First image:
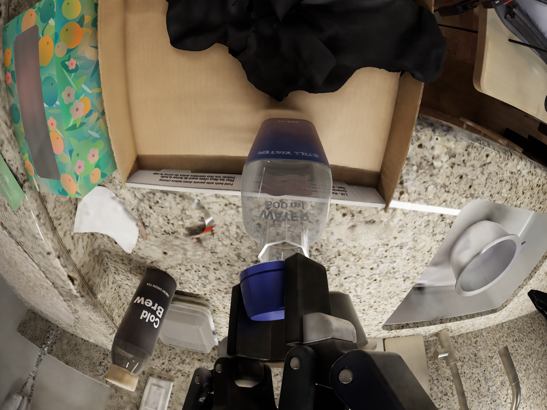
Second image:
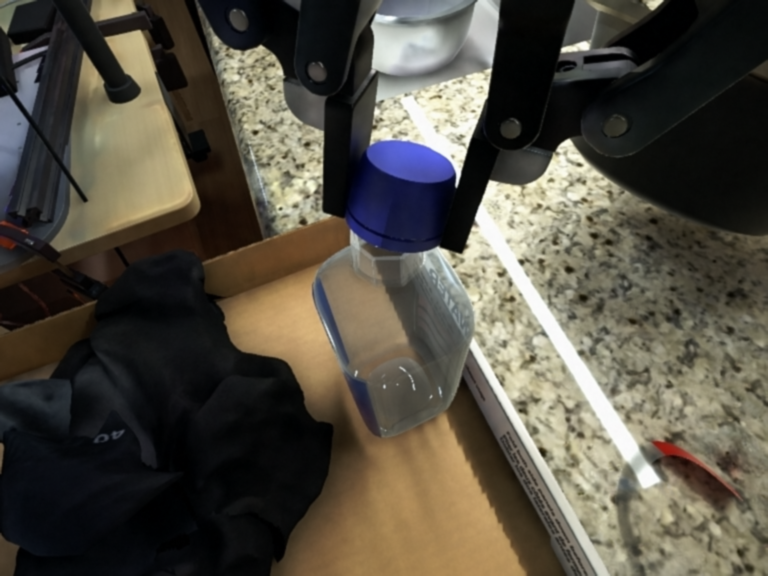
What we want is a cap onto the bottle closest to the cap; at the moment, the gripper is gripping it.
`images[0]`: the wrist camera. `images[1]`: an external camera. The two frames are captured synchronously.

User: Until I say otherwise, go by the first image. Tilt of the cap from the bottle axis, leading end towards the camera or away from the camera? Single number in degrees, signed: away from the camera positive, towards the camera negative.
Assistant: -20
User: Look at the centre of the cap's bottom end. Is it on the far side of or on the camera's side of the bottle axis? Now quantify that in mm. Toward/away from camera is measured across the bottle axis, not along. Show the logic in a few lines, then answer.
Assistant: The first image: leading end at (271, 272), bottle at (283, 258)
The second image: leading end at (395, 224), bottle at (386, 229)
Let g be the gap along the axis, d the offset away from the first image's camera, and s the offset to the right in the first image
s ≈ -5.6 mm
In the first image it looks 6.7 mm out along the axis: 0.73 g + 0.69 d + 0.02 s = 6.7
In the second image it looks 2.8 mm across the axis (right is positive): 0.93 d - 0.38 s = 2.8
Solving: g = 8.6 mm, d = 0.7 mm
So: far side, 0.7 mm
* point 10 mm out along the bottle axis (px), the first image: (283, 273)
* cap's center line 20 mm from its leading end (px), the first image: (277, 312)
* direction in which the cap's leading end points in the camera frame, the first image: [-0.13, -0.81, 0.58]
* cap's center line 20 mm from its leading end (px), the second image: (410, 165)
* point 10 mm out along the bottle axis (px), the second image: (385, 209)
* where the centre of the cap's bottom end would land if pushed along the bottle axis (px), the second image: (396, 240)
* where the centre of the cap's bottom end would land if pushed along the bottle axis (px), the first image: (272, 259)
